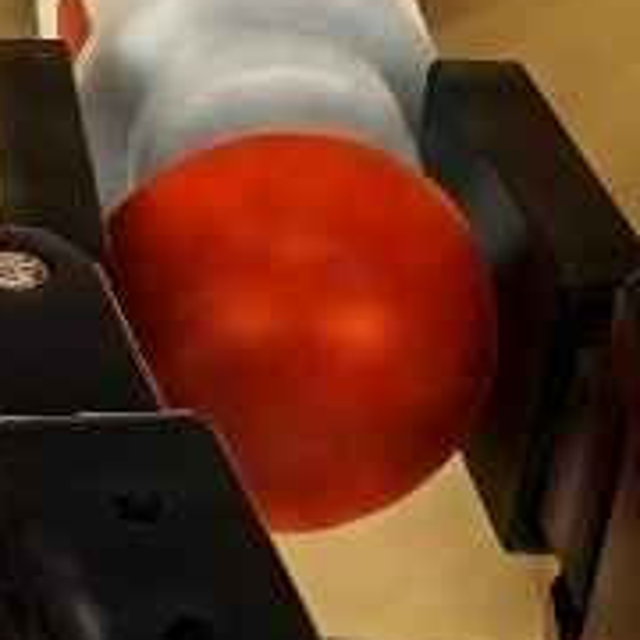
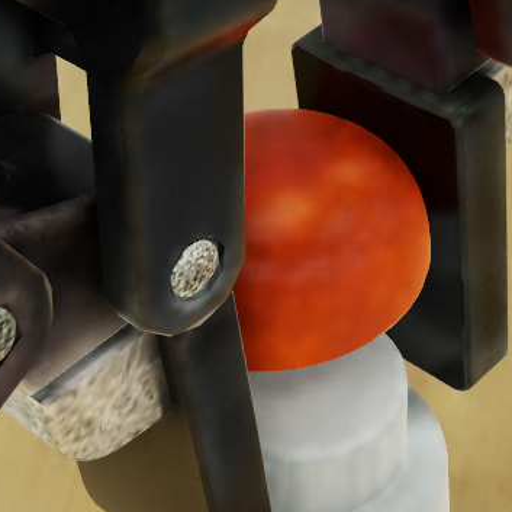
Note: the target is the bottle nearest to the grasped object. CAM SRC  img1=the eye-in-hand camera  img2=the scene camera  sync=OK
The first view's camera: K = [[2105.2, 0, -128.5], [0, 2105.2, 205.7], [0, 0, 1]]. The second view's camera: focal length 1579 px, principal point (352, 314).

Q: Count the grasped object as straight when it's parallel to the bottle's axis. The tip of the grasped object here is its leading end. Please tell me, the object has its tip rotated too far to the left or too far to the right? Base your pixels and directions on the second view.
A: Too far to the right.
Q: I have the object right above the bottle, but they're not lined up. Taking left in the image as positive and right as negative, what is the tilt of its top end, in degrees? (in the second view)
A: 3°
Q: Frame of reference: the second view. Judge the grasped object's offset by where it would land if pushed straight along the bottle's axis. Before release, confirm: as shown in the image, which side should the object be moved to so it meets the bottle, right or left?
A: Right
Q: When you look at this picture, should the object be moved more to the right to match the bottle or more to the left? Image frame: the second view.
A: right
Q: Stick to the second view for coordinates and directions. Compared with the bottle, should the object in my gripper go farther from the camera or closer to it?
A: It should go closer to the camera.
